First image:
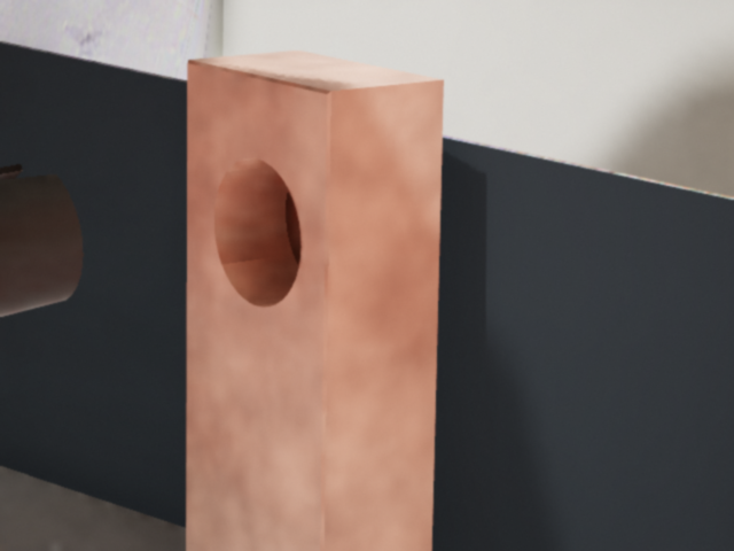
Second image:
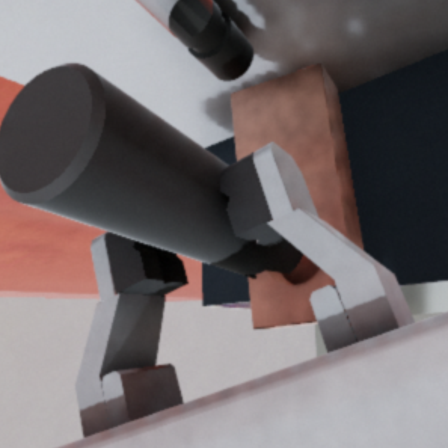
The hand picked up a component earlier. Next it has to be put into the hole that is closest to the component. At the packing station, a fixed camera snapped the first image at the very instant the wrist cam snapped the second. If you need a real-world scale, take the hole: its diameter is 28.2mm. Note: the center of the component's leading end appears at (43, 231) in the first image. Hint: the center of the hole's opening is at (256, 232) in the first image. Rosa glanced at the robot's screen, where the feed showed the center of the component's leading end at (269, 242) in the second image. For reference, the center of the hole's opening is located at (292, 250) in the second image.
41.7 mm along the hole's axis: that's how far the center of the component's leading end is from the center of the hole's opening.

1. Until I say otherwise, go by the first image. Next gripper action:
Swing the component's rear end 5 degrees toward the top of the picture, pivoting on its leading end. Move the component 5 mm toward the bottom of the picture and 6 mm toward the viewer. Then push it straight in.
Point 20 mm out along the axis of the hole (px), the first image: (167, 245)
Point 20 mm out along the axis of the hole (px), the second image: (273, 244)
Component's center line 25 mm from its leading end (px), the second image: (231, 223)
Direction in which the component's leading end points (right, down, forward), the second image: [0.46, 0.26, 0.85]
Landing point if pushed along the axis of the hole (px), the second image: (310, 256)
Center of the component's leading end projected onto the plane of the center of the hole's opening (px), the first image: (234, 206)
